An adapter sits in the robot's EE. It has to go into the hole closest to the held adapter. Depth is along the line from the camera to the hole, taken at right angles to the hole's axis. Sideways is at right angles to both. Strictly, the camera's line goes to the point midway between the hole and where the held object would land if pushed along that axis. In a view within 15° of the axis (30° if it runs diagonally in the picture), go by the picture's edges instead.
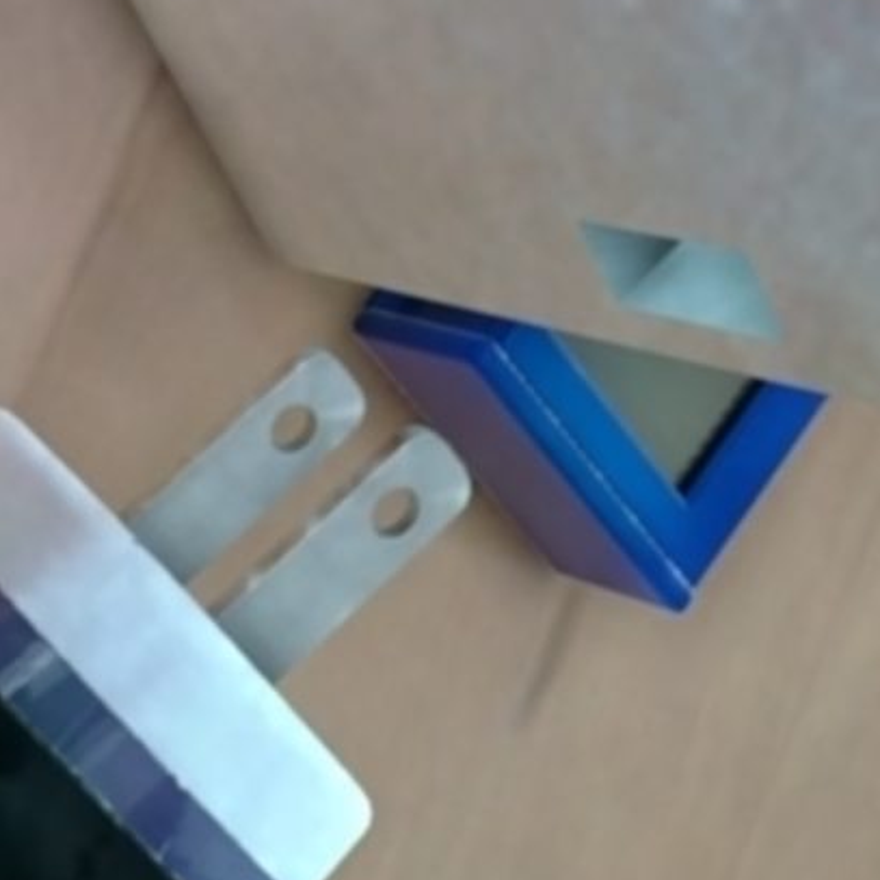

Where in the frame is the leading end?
(396, 410)

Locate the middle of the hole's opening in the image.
(678, 279)

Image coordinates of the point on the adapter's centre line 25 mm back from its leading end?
(79, 703)

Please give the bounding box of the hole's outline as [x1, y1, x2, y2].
[576, 219, 786, 342]

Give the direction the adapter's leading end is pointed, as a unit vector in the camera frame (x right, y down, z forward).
[0.73, -0.67, 0.12]

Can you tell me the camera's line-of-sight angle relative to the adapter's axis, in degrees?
83 deg

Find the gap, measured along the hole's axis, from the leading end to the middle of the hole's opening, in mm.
19 mm

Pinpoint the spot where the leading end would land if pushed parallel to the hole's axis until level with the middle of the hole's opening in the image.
(604, 213)

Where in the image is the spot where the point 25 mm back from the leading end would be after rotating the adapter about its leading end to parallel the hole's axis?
(93, 699)

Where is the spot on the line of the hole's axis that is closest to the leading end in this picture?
(473, 482)

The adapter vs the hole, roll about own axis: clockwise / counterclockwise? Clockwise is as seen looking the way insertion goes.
Clockwise

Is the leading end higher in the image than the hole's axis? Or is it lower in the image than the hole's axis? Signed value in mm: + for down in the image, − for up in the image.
-6

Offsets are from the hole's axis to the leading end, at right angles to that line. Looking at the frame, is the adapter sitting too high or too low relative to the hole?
Too high

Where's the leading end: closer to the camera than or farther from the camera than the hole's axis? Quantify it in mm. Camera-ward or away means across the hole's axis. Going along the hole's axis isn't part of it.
Farther, 1 mm

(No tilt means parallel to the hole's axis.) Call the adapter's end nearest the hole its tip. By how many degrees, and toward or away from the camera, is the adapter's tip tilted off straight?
16 degrees, toward the camera.

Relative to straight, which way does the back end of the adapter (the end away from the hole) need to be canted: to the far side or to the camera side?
Camera side
